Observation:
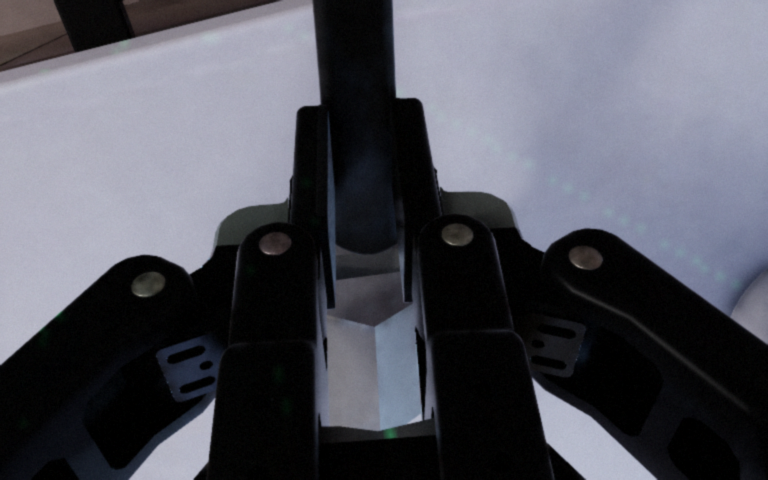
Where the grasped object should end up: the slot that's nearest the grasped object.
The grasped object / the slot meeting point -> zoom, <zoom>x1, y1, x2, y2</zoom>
<zoom>180, 30, 520, 370</zoom>
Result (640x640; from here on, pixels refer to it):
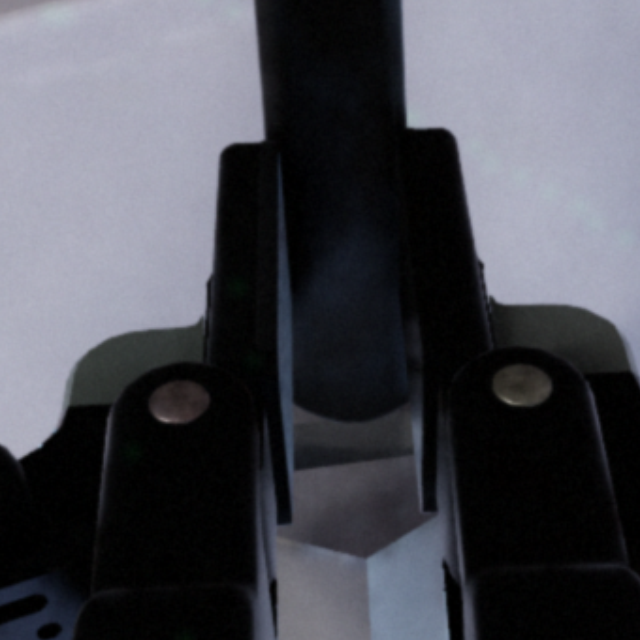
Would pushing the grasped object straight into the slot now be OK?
No. Turn the grasped object 11 deg counterclockwise, as seen from its rear end. Then push it straight in.
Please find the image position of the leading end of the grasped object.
(351, 418)
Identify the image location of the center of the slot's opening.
(340, 441)
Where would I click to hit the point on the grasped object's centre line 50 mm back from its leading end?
(332, 42)
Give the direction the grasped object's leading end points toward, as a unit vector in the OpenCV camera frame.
[0.02, 0.78, 0.63]
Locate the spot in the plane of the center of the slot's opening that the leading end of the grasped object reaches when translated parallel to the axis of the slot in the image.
(352, 432)
